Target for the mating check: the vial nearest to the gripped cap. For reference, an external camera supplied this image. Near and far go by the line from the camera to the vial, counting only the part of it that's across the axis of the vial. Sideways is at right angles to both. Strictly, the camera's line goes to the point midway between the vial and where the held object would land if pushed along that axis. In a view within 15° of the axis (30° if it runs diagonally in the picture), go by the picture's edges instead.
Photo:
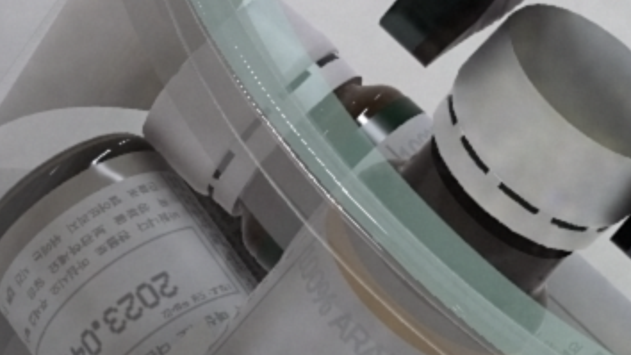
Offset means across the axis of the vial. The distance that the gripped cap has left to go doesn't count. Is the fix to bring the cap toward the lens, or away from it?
Away from the lens, 1.6 mm.
